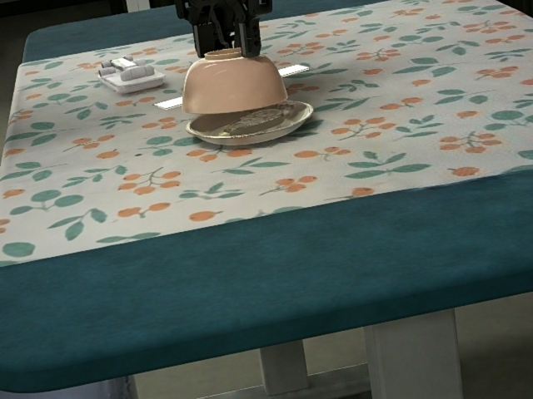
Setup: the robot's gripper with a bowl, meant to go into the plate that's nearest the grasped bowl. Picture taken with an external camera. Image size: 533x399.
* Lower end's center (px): (234, 103)
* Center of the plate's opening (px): (249, 117)
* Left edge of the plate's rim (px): (189, 126)
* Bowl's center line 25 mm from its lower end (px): (232, 81)
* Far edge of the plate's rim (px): (247, 102)
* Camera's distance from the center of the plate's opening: 137.7 cm
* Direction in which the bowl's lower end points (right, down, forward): [0.12, 0.97, 0.23]
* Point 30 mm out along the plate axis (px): (245, 91)
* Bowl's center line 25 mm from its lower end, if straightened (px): (231, 82)
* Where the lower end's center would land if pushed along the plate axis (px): (236, 114)
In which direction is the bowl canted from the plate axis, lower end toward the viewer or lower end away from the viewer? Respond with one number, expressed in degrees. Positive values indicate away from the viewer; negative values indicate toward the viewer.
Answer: -6
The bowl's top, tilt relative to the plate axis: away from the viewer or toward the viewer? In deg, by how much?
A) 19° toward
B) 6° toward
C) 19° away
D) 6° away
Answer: D
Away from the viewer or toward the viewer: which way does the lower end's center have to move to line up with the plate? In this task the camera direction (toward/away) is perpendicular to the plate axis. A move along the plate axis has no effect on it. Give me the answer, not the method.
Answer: Toward
